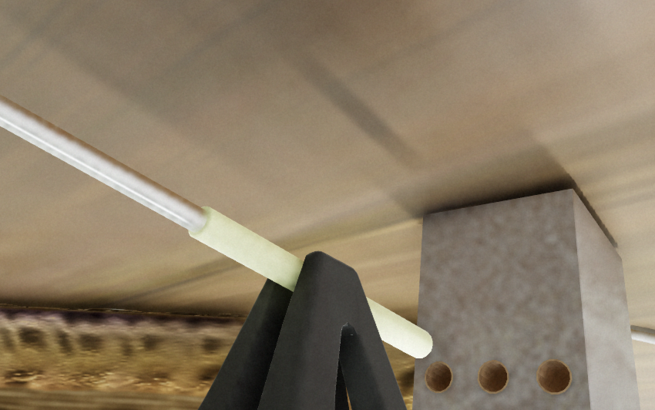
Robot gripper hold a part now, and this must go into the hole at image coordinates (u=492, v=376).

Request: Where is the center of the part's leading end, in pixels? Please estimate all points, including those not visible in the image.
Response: x=424, y=346
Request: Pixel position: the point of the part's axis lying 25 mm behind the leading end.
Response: x=370, y=316
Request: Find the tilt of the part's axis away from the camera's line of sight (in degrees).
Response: 34
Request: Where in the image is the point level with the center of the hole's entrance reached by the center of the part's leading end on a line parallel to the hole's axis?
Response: x=459, y=368
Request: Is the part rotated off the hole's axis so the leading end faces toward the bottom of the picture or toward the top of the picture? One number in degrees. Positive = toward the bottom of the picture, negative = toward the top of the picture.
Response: 0
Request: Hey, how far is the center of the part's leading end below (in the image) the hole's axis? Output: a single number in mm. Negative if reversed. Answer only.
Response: -4
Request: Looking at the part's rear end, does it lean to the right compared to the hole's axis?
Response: no
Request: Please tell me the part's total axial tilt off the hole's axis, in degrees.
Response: 2
